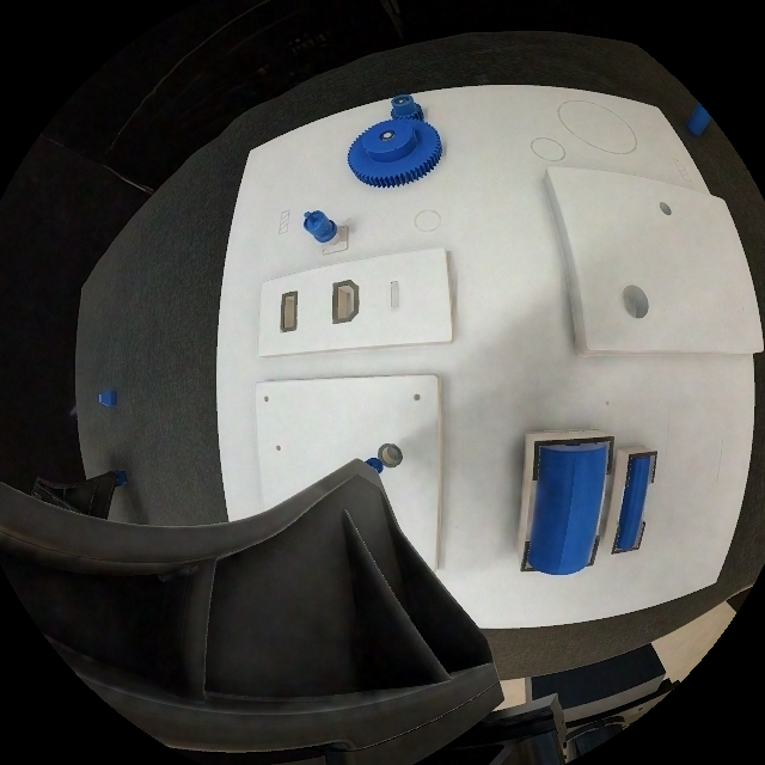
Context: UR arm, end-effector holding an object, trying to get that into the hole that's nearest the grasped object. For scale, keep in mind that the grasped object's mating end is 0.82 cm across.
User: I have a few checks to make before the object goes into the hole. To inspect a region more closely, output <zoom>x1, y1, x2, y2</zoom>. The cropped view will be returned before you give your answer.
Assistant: <zoom>320, 400, 440, 520</zoom>
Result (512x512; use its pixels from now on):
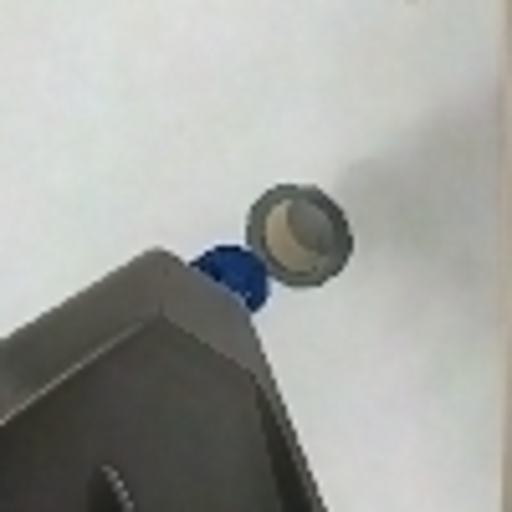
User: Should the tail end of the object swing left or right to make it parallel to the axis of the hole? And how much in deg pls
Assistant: Unclear from this view: probably between 23° left and 24° right. A closer look or another angle would help.
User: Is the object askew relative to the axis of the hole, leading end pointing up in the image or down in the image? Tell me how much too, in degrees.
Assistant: Can't tell exactly from this view: somewhere between 12° up and 35° down. A closer look or another angle would help.
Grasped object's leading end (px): (233, 281)
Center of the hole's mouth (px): (297, 237)
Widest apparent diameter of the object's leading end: 79 px
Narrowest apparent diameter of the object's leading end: 71 px
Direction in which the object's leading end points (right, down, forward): [0.32, 0.02, 0.95]
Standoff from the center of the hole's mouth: 16.5 mm
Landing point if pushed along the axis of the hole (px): (280, 246)
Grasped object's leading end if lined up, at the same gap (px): (252, 271)
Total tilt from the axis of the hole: 1°
